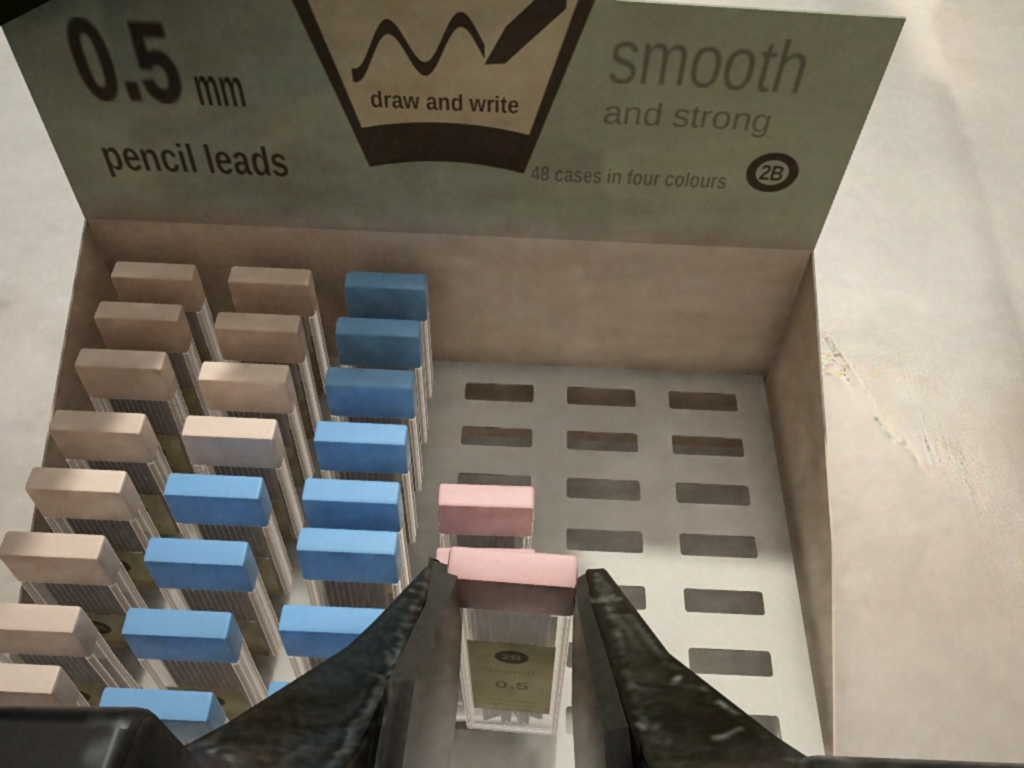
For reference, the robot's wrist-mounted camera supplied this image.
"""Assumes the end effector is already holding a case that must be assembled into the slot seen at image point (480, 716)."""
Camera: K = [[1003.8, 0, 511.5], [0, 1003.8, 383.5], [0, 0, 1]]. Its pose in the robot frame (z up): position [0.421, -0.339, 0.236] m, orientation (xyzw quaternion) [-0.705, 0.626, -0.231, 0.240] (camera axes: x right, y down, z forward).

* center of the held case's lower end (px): [512, 719]
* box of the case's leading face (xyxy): [466, 701, 558, 737]
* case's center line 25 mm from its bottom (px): [512, 678]
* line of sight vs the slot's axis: 21°
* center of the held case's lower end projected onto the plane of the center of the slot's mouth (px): [512, 724]
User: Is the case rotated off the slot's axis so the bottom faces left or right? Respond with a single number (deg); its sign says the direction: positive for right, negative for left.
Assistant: 1
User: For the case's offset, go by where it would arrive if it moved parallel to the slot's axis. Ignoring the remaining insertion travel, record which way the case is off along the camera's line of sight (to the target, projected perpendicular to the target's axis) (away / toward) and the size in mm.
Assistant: Toward, 1.6 mm
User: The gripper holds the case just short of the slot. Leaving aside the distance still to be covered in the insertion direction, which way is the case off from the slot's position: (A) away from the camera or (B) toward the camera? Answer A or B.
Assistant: B
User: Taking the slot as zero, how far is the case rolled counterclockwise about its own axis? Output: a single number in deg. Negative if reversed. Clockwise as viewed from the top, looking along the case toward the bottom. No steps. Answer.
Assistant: -3
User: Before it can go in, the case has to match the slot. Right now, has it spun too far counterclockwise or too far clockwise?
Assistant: clockwise
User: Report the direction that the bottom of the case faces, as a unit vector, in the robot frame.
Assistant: [0.08, -0.02, -1.00]
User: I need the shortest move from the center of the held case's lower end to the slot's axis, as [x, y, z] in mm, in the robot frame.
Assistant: [1.0, 6.6, 0.0]
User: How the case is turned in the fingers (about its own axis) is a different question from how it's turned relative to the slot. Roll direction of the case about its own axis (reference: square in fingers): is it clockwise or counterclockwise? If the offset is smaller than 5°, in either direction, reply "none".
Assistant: none
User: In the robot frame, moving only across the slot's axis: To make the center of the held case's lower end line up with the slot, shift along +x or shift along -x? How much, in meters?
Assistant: 0.0010 m +x
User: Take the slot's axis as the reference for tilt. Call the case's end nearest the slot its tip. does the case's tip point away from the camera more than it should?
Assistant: yes
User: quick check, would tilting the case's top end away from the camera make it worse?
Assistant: no
